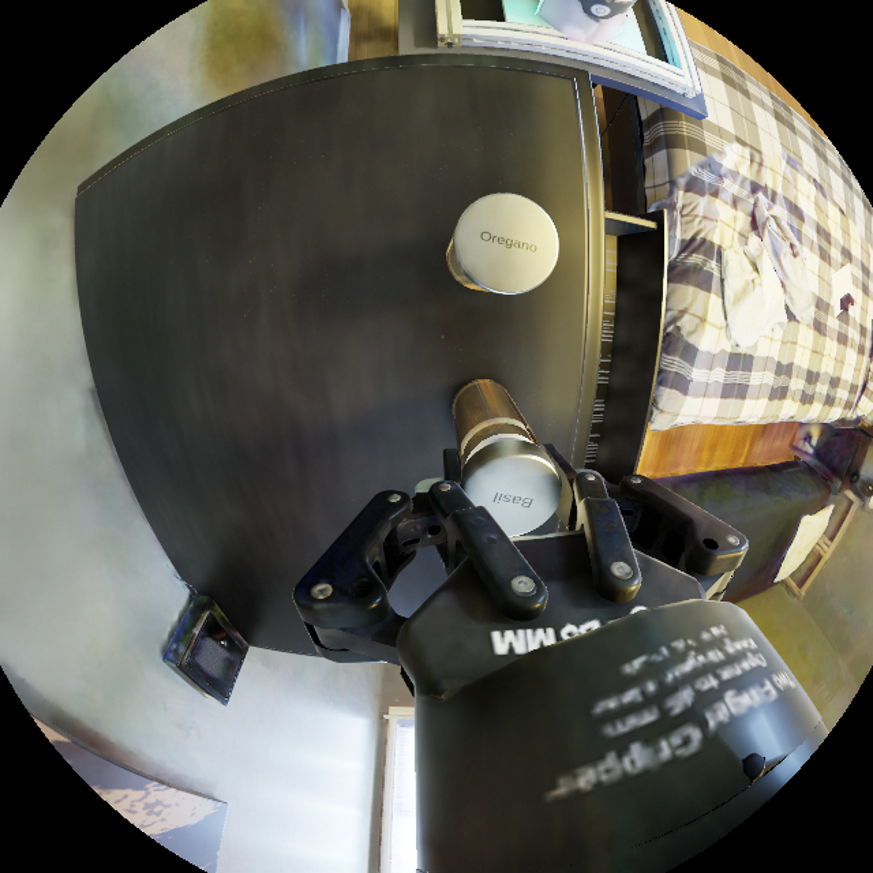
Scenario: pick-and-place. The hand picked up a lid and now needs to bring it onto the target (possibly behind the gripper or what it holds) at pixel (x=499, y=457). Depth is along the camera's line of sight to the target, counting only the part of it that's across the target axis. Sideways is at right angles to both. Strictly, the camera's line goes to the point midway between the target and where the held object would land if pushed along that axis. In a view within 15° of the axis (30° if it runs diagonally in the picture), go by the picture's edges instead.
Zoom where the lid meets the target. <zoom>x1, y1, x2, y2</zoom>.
<zoom>400, 340, 600, 540</zoom>
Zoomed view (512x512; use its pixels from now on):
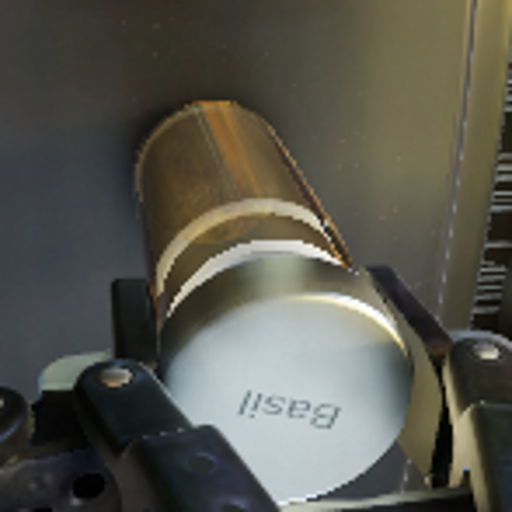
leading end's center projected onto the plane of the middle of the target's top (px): (247, 285)
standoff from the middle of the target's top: 28.9 mm
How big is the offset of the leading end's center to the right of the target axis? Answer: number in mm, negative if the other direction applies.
-0.5
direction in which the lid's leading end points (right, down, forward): [-0.01, -0.45, 0.89]
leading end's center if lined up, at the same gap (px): (283, 379)
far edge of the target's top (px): (282, 378)
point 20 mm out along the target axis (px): (273, 352)
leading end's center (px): (274, 363)
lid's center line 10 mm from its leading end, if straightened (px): (285, 395)
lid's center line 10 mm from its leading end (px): (285, 396)
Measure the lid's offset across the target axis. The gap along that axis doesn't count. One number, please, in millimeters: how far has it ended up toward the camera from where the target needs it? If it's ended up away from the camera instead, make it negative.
+4.0 mm
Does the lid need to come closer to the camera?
No.
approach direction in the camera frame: [-0.01, -0.43, 0.90]
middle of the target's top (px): (255, 300)
